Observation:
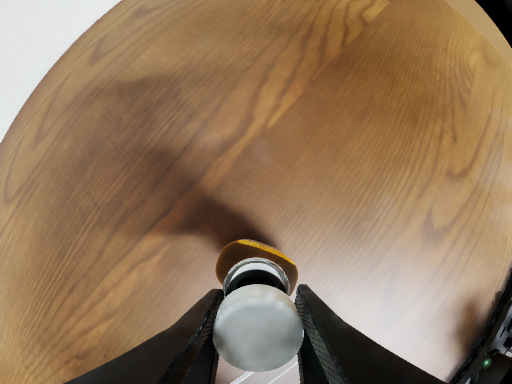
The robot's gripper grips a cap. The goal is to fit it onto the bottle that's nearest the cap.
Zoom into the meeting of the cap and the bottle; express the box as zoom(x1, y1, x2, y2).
zoom(190, 200, 350, 360)
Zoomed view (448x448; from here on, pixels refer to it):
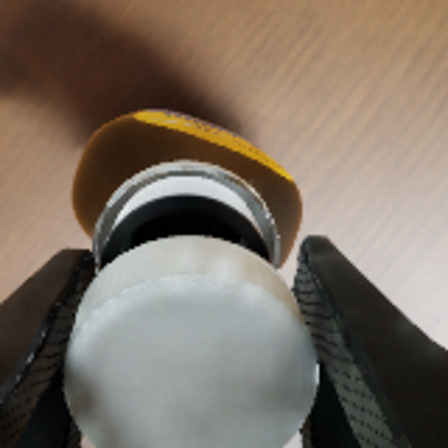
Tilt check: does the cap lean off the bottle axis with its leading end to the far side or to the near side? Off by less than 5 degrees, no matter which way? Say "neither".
neither
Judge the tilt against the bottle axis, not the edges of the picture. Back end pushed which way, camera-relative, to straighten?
Toward the camera.
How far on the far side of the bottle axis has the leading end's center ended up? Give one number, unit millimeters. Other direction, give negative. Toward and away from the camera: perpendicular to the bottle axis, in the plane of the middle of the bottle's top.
7.2
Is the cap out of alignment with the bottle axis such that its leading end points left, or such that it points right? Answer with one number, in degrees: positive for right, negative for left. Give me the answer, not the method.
-1
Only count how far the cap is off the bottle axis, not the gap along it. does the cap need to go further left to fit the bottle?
yes
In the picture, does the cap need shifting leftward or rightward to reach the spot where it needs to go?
It needs shifting leftward.
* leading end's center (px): [188, 340]
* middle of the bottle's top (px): [185, 277]
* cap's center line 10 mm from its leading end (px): [190, 374]
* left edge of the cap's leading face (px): [74, 336]
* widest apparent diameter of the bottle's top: 175 px
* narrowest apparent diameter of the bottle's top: 160 px
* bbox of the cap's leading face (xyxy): [75, 235, 302, 430]
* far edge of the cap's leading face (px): [187, 430]
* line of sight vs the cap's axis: 26 degrees
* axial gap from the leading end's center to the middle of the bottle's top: 6.5 mm
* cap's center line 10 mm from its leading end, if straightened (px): [188, 370]
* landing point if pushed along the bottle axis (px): [189, 323]
